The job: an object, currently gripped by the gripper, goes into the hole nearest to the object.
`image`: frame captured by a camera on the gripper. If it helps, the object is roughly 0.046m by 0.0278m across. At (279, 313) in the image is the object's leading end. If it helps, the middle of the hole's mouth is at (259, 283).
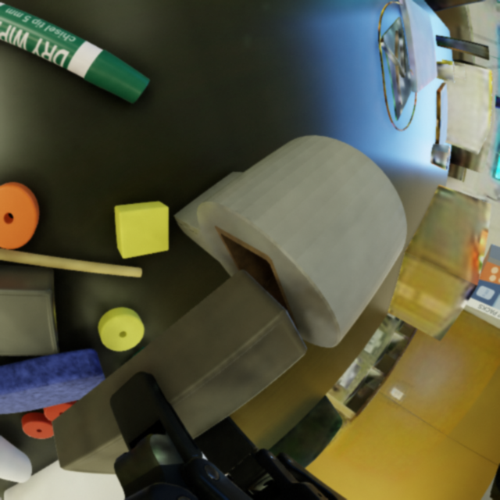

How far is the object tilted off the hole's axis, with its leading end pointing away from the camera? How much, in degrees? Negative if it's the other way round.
-6.9

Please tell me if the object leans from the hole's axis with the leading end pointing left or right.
right

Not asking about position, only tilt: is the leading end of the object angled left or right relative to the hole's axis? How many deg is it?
right, 4.2°

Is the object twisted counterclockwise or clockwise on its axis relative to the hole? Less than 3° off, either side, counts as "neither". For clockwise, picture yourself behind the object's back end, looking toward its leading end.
neither

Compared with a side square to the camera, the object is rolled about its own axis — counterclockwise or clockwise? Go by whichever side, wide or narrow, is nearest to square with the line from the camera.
counterclockwise

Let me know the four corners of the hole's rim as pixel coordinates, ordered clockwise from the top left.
(219, 232), (268, 261), (294, 325), (254, 295)

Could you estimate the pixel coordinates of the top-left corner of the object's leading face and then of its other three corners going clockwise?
(241, 265), (287, 309), (309, 351), (274, 316)

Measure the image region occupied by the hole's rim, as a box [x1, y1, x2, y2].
[219, 232, 294, 325]

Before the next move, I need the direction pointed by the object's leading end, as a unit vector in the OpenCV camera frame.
[0.76, -0.62, 0.18]

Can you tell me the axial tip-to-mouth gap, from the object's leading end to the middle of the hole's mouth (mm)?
3.6 mm

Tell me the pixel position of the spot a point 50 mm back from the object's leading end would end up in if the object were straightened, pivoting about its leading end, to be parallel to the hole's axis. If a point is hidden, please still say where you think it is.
(193, 395)

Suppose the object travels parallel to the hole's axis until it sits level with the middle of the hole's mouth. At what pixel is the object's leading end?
(284, 307)

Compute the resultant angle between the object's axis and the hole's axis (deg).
8.0°
